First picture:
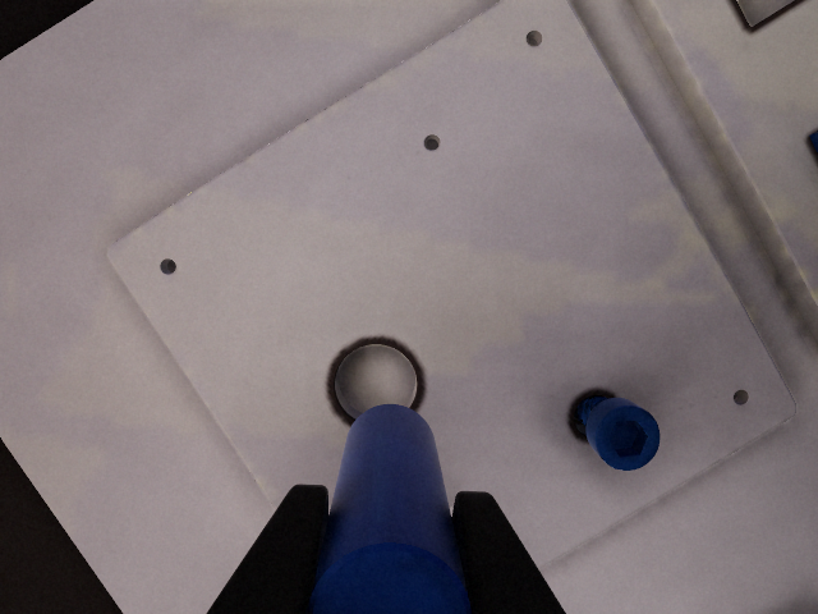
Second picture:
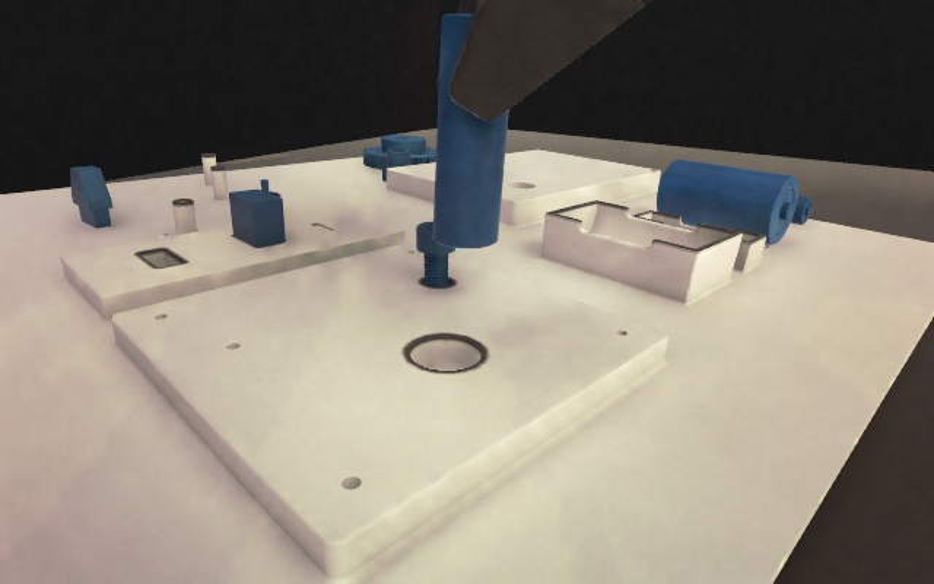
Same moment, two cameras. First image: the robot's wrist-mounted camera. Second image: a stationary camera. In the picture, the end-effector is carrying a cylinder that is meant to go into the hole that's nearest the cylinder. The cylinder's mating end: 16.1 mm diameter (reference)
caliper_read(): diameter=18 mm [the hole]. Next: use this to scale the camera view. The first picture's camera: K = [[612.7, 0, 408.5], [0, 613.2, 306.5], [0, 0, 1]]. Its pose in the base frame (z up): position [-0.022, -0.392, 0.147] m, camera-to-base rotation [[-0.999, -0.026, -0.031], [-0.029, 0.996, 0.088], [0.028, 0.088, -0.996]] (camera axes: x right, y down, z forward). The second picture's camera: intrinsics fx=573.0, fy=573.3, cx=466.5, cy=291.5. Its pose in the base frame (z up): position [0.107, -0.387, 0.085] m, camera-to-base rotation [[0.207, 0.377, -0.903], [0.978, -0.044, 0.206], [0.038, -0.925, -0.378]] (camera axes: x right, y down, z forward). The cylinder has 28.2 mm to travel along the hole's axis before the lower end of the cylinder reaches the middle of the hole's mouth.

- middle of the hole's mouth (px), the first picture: (376, 385)
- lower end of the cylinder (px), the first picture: (390, 447)
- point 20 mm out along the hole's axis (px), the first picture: (373, 408)
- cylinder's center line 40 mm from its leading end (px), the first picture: (391, 572)
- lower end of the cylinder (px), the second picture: (465, 241)
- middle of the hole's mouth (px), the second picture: (445, 352)
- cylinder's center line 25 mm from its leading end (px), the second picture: (471, 135)
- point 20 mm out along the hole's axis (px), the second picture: (447, 278)
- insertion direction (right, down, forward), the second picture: [-0.04, 0.93, 0.38]
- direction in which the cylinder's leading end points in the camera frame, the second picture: [-0.06, 0.93, 0.37]
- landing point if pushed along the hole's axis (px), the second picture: (461, 344)
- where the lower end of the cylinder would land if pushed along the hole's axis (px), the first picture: (391, 407)
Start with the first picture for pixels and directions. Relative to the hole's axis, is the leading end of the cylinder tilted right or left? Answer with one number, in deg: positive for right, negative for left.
0
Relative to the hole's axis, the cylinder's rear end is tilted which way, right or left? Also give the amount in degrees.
0 degrees
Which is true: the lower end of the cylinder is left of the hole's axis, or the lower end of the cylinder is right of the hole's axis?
right
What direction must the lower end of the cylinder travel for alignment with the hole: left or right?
left
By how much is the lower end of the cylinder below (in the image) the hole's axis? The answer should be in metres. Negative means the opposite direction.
0.0048
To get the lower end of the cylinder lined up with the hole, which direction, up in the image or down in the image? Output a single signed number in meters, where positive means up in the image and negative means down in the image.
0.0048
